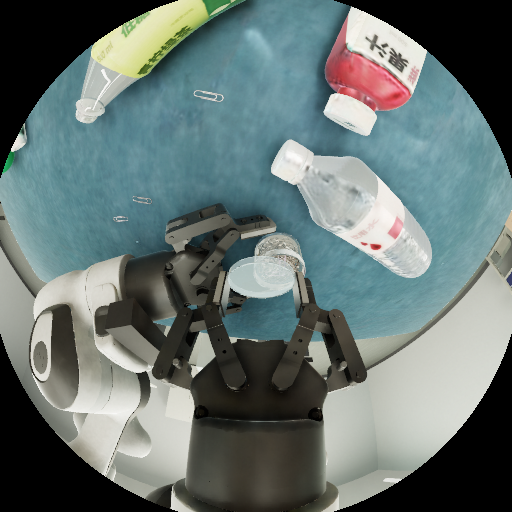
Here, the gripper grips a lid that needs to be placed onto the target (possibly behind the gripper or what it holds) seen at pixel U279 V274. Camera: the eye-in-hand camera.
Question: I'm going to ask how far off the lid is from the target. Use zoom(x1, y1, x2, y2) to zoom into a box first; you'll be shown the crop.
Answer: zoom(180, 170, 330, 320)
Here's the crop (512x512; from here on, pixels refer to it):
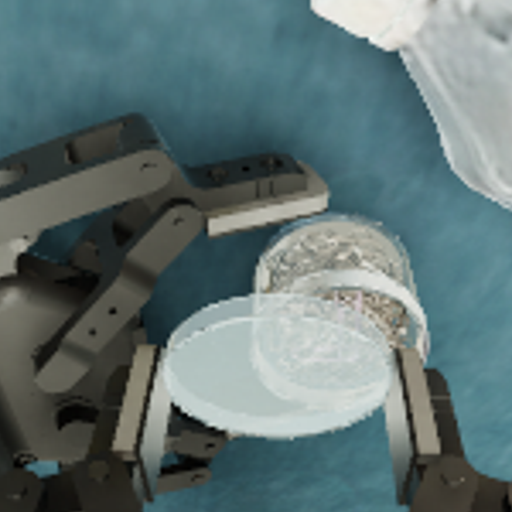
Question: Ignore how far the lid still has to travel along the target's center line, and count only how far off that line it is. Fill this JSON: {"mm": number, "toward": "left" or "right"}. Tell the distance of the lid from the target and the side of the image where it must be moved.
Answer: {"mm": 18.5, "toward": "right"}
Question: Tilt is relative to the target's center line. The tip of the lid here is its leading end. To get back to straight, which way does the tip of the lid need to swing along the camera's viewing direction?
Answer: Away from the camera
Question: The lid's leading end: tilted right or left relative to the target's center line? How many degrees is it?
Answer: Right, 1°
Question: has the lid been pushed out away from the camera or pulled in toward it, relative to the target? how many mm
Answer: pulled in toward the camera, 20.1 mm
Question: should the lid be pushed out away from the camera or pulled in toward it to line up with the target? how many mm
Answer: pushed out away from the camera, 20.1 mm
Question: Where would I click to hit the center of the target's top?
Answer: [340, 355]
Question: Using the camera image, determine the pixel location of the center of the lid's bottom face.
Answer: [278, 364]
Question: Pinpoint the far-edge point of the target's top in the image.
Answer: [340, 411]
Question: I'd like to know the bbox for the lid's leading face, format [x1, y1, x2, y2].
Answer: [166, 293, 390, 417]
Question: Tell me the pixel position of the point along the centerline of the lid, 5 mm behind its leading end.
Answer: [277, 380]
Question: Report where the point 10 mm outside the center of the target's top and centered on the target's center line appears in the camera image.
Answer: [342, 378]
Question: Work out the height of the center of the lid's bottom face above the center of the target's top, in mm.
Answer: 21.6 mm
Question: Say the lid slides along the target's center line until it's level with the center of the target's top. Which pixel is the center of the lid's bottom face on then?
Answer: [278, 311]
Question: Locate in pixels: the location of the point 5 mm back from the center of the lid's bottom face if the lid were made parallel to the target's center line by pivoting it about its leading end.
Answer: [278, 378]
